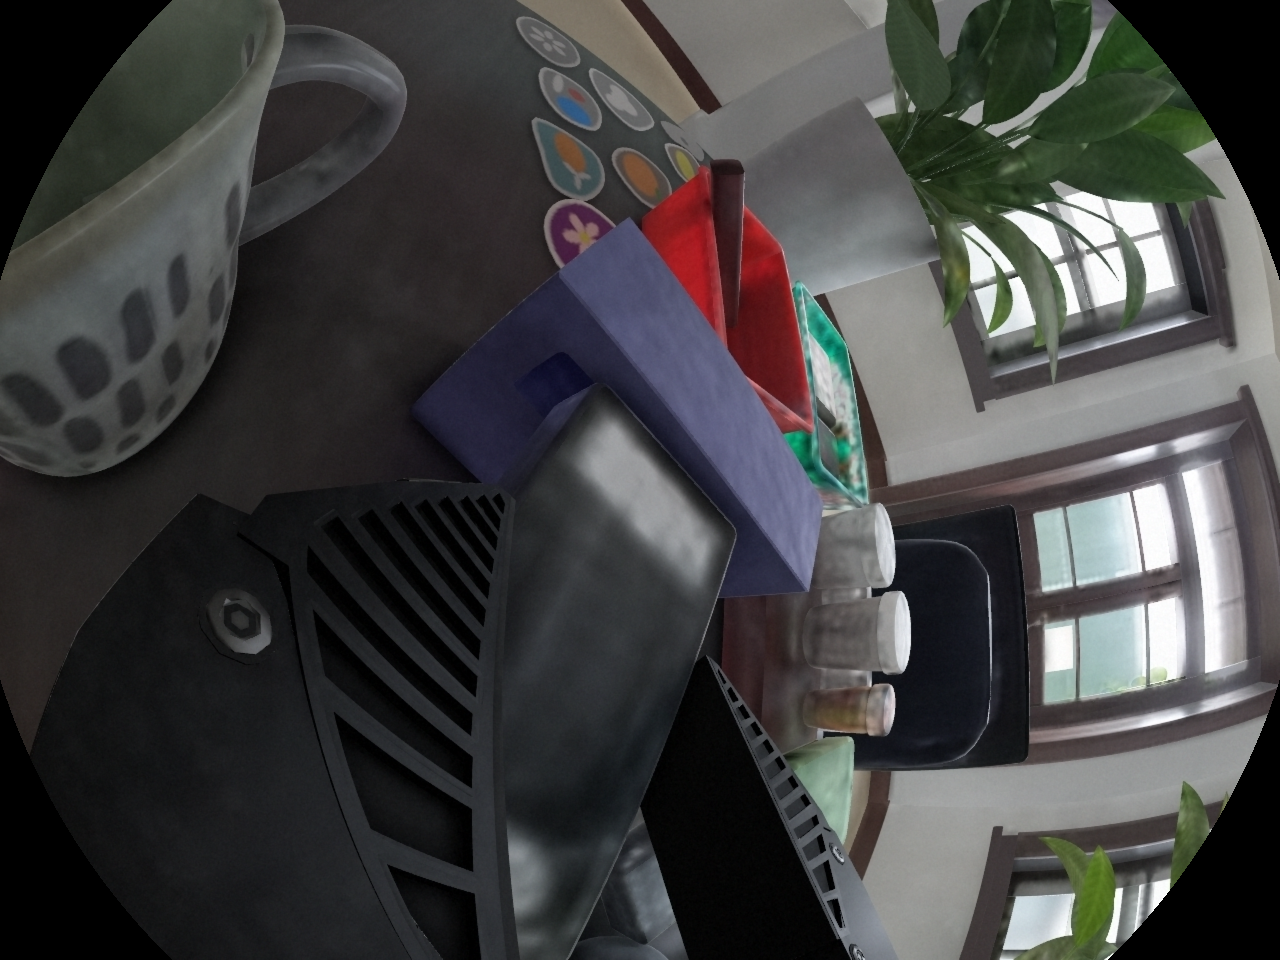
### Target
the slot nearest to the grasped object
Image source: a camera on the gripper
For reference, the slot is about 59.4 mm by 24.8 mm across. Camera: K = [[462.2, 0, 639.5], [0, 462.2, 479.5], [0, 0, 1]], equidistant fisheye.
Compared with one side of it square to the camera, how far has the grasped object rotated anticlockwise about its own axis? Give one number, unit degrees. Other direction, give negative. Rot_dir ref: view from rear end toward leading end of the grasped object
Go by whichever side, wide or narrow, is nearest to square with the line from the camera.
-34
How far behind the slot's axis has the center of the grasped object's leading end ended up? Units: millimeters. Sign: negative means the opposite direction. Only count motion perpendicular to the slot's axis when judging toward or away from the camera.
-3.4
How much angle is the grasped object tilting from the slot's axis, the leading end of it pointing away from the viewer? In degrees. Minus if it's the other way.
1
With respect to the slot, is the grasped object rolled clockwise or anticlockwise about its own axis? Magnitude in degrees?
Anticlockwise, 1°
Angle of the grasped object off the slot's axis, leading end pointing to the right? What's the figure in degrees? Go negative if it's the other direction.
0
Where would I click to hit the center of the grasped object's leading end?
[653, 468]
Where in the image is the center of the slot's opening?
[618, 453]
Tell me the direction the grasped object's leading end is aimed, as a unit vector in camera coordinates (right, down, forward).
[0.36, -0.71, 0.60]
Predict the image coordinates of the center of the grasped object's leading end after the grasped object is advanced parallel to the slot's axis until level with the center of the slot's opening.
[655, 463]
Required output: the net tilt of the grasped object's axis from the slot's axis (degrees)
1°
